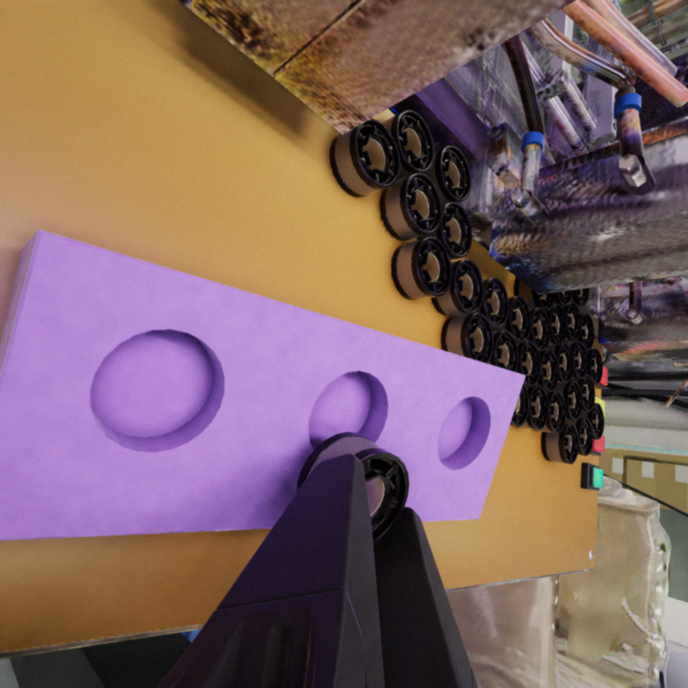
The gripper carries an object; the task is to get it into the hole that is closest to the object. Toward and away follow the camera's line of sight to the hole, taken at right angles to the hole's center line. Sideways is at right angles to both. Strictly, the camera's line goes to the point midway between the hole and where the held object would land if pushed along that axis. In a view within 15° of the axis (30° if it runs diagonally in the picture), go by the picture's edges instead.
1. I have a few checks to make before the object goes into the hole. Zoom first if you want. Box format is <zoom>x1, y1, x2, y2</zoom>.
<zoom>120, 240, 480, 600</zoom>
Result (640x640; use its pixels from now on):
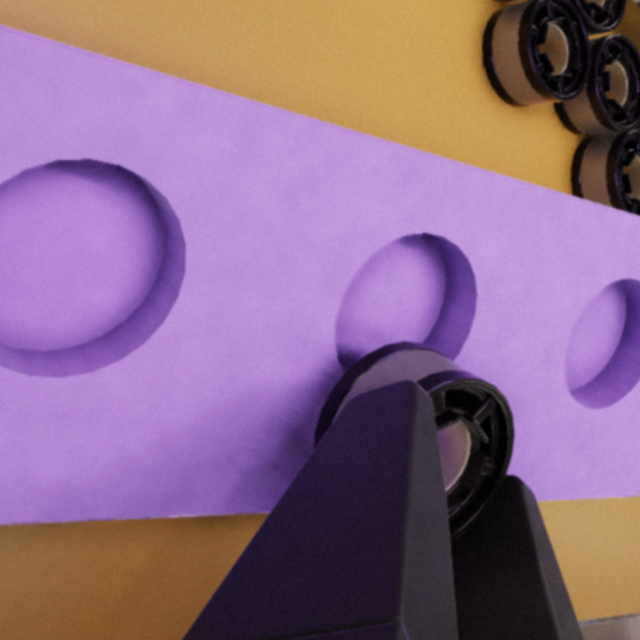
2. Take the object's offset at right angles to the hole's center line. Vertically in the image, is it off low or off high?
Low
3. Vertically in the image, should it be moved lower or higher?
Higher
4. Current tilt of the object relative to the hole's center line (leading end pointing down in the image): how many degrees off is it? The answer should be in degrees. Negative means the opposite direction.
1
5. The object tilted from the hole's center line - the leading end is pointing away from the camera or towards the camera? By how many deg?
Towards, 1 degree
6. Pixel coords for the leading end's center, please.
(388, 422)
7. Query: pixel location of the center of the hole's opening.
(409, 316)
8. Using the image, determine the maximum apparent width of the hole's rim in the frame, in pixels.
174 px
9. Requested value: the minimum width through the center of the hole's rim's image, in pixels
130 px
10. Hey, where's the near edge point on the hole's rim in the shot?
(354, 273)
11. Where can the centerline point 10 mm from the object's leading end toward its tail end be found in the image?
(428, 454)
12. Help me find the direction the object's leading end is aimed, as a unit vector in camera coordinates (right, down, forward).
[-0.57, -0.21, 0.79]
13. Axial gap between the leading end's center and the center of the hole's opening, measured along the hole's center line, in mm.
5 mm
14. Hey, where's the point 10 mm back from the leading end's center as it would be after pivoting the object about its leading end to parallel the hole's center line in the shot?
(427, 454)
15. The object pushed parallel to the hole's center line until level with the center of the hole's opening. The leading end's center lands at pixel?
(369, 407)
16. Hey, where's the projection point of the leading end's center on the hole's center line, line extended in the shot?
(430, 328)
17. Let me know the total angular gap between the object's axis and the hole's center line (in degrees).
1 degree
